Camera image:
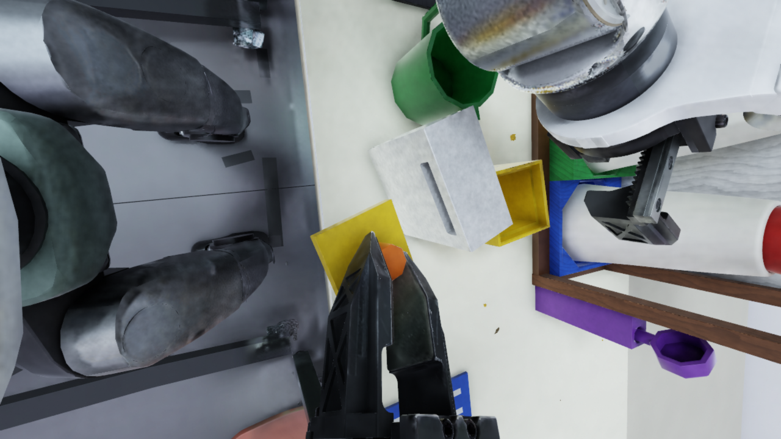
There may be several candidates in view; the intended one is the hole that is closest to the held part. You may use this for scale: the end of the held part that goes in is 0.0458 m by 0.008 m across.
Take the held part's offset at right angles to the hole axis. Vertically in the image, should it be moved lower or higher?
Higher

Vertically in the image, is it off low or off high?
Low
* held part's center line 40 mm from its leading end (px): (340, 273)

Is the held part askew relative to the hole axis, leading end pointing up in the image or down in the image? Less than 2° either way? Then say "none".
none

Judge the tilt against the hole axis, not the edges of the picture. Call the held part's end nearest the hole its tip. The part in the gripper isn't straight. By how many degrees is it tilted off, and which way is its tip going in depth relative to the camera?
10.5°, tip away from the camera

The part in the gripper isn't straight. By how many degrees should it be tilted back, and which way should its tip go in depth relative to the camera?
10.5°, tip toward the camera

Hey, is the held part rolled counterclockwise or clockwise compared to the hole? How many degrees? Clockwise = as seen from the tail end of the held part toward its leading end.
clockwise, 1.4°

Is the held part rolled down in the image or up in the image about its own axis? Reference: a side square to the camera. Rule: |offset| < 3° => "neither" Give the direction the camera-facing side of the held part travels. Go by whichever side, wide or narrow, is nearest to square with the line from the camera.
down
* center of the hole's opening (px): (438, 199)
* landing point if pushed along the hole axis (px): (445, 210)
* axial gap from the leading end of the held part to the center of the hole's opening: 32.4 mm
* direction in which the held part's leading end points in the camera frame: [0.76, -0.41, 0.50]
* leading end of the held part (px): (401, 237)
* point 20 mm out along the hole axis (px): (411, 215)
